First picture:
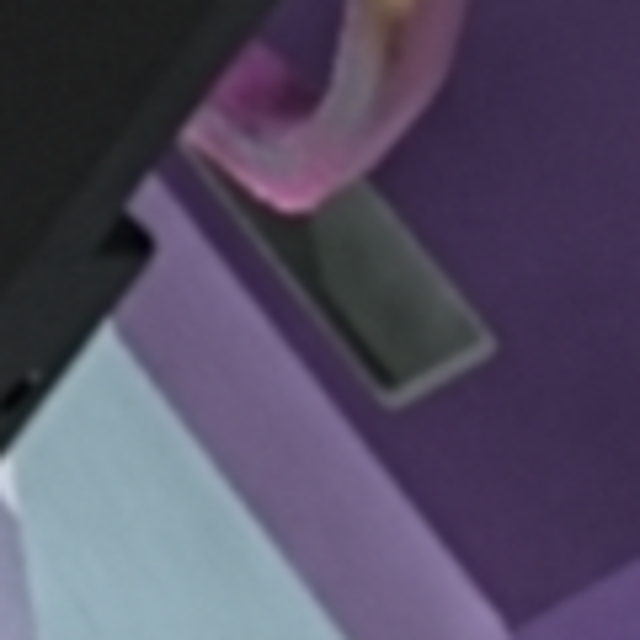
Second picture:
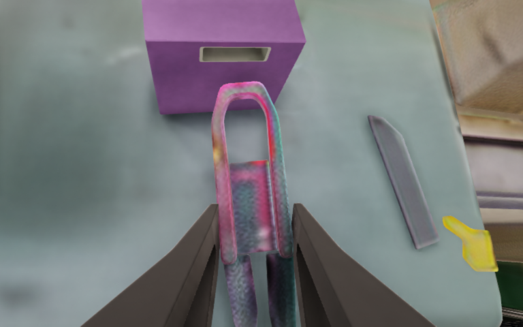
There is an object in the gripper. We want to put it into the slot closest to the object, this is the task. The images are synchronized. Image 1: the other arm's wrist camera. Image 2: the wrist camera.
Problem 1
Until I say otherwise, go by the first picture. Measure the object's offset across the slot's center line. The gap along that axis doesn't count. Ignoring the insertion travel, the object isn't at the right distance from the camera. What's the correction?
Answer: Move it farther from the camera.
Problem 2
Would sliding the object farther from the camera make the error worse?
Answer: No
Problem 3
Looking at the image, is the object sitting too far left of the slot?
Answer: Yes
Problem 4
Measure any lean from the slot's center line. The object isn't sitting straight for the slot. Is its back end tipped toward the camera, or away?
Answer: Away
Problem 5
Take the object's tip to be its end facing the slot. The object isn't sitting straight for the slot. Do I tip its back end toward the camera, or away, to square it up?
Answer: Toward
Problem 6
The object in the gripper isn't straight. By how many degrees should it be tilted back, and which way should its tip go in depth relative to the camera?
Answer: 5.2°, tip away from the camera
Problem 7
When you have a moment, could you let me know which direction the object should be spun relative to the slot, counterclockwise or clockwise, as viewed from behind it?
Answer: Clockwise
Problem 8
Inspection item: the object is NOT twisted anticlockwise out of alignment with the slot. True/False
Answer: False
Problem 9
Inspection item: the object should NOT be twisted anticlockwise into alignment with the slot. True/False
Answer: True
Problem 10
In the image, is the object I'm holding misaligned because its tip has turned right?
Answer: No
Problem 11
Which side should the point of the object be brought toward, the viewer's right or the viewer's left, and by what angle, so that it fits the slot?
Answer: The viewer's right, 15.9°
